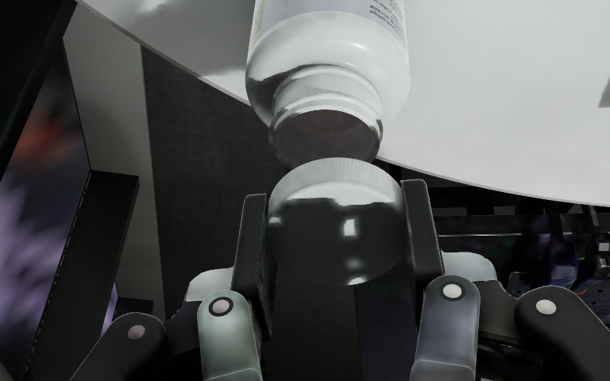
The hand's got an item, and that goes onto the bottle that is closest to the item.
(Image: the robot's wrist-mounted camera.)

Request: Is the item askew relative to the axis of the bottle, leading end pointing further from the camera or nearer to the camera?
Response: further
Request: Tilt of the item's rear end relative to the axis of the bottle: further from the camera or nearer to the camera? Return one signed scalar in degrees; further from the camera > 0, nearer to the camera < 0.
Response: -11.8
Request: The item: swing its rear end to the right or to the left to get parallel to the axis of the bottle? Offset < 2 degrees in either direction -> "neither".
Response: neither
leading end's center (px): (337, 212)
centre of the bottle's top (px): (325, 145)
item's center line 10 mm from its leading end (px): (337, 236)
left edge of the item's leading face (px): (268, 211)
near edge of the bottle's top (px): (325, 105)
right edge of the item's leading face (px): (406, 213)
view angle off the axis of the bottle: 47.8 degrees
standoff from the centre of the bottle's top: 2.74 cm
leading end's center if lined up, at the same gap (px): (324, 214)
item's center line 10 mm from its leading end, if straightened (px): (337, 241)
